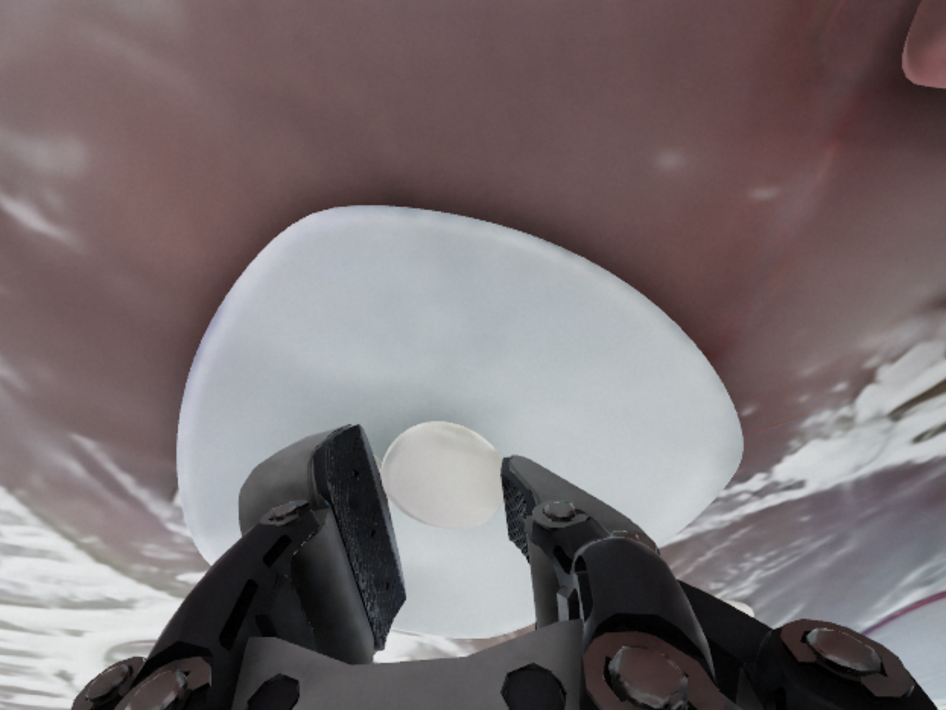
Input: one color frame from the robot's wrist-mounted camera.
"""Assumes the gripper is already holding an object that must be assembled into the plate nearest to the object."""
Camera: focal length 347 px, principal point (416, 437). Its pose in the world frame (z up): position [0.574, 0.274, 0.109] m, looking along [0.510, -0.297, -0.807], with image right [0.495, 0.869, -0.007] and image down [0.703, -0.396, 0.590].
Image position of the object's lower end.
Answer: (445, 474)

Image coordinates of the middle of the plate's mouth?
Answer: (438, 515)

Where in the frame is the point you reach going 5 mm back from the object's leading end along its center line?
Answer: (445, 485)

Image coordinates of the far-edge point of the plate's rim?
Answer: (447, 627)

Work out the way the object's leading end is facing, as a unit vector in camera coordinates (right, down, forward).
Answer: [0.10, -0.56, 0.82]

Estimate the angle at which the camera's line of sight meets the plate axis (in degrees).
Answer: 49

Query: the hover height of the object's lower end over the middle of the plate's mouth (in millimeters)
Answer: 7.2

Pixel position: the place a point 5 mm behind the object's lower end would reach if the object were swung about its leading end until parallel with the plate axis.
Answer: (446, 485)

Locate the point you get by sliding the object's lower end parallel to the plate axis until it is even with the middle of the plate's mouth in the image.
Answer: (444, 460)

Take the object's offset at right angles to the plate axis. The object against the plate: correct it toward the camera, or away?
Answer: away

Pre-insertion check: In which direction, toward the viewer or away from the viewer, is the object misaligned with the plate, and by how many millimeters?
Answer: Toward the viewer, 27.8 mm

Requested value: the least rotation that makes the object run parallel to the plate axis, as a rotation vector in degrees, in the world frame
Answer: [-4, 4, 0]

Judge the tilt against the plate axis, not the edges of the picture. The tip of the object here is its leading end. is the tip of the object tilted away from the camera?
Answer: yes

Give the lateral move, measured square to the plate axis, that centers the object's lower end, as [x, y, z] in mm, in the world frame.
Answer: [23.9, -14.7, 0.0]

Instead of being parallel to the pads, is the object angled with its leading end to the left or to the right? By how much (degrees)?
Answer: 3 deg right

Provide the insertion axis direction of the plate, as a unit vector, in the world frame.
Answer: [0.00, 0.00, -1.00]

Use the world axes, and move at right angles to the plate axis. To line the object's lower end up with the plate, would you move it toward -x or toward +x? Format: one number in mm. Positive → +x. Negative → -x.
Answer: 23.9

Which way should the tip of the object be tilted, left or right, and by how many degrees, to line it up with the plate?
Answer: Left, 5 degrees
